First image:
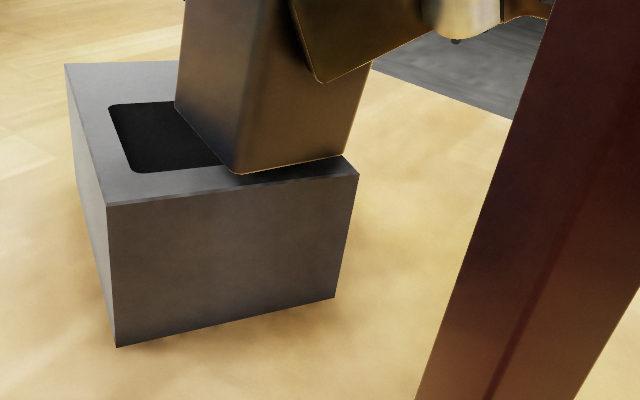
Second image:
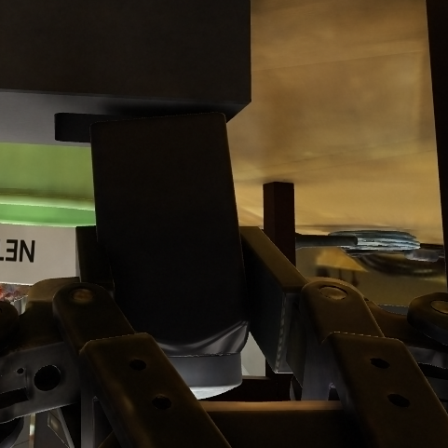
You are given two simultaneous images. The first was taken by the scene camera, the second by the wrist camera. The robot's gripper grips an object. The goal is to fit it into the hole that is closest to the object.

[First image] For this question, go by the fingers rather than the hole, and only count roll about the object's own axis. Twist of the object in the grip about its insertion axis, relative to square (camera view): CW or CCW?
CCW
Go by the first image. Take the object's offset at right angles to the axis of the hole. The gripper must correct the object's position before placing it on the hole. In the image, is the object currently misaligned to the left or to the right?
To the right
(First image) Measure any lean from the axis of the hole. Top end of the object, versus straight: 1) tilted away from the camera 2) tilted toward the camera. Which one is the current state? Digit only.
2
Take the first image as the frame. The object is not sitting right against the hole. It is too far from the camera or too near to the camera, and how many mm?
Too near to the camera, by 4.7 mm.
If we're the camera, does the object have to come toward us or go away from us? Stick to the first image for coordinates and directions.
away from us
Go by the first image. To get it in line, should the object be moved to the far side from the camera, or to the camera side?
To the far side from the camera, 4.7 mm.
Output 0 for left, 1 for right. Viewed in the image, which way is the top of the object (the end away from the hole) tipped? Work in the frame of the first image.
1
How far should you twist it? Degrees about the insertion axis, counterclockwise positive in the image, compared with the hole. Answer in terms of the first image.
-11
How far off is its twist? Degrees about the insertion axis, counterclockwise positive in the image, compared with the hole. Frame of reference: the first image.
+11
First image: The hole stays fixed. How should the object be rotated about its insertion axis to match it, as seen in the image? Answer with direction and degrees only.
clockwise 11 degrees
